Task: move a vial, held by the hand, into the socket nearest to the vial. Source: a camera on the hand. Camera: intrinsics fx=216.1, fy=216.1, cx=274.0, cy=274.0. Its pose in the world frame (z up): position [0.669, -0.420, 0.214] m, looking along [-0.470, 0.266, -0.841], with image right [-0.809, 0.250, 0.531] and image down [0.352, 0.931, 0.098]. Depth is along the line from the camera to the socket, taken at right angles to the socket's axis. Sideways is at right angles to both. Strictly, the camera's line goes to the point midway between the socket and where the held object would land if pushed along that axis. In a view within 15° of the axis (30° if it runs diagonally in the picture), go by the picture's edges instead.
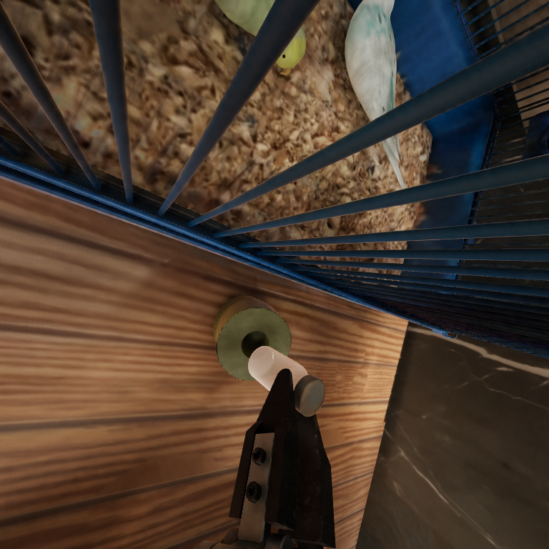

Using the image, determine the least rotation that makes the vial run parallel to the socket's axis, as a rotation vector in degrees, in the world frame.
[5, 21, 1]
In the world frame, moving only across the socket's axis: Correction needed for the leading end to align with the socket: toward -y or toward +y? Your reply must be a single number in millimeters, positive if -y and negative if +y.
-2
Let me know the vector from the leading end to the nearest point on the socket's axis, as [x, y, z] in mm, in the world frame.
[-0.8, 1.6, 0.4]
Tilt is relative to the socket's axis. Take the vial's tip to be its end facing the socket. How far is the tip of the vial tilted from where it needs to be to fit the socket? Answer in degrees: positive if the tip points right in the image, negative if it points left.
-21°
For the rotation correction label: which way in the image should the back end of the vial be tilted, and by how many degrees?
Left, 21°
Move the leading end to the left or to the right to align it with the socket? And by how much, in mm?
right, 1 mm
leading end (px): [261, 361]
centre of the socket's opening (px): [255, 344]
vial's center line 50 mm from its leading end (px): [311, 396]
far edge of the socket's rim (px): [260, 357]
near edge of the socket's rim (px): [250, 332]
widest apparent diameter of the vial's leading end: 34 px
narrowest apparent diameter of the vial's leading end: 24 px
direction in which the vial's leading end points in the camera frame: [-0.59, -0.06, 0.80]
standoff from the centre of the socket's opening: 31 mm
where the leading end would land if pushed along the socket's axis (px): [254, 343]
